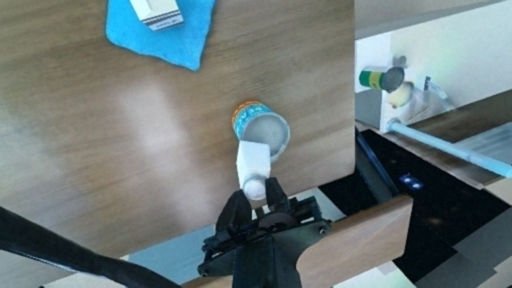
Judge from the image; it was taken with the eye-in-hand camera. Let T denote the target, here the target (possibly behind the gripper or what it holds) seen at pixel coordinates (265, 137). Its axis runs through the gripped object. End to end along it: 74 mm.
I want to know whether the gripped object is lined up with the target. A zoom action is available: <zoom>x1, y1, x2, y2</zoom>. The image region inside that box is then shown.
<zoom>170, 100, 310, 240</zoom>
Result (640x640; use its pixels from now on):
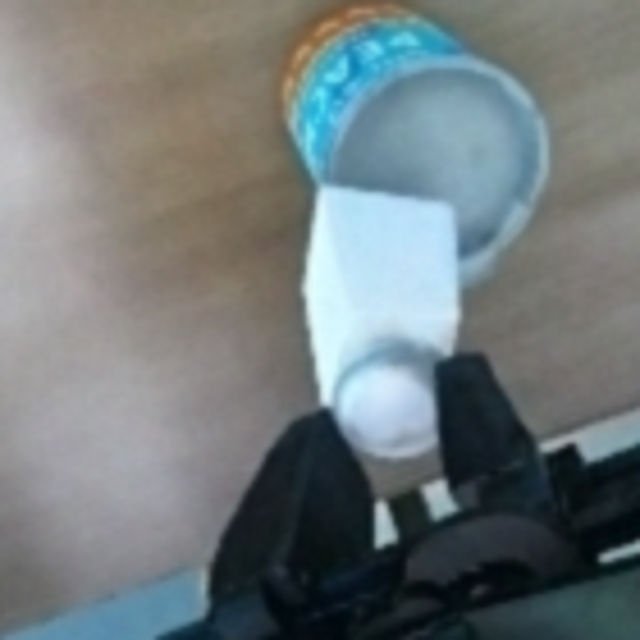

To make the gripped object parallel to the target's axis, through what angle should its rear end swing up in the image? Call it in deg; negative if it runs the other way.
2.0

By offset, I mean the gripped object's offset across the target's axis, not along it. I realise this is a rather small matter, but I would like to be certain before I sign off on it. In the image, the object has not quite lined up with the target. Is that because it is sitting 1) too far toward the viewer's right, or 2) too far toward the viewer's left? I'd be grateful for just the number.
2

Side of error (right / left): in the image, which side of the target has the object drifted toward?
Left

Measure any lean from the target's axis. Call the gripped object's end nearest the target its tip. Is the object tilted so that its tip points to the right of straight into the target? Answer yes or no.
yes

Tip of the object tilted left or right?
Right

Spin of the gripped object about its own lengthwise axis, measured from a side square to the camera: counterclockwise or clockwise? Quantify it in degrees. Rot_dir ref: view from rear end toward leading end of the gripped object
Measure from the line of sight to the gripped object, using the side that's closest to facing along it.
Clockwise, 19.3°

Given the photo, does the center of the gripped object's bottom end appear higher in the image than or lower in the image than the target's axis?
Lower

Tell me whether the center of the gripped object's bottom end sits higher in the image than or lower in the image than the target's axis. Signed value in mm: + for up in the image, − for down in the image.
-18
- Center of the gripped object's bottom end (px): (375, 245)
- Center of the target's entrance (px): (438, 172)
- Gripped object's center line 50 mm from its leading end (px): (391, 349)
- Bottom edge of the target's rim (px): (436, 268)
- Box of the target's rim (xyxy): [333, 68, 539, 269]
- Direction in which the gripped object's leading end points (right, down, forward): [-0.09, -0.44, 0.90]
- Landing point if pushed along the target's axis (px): (371, 237)
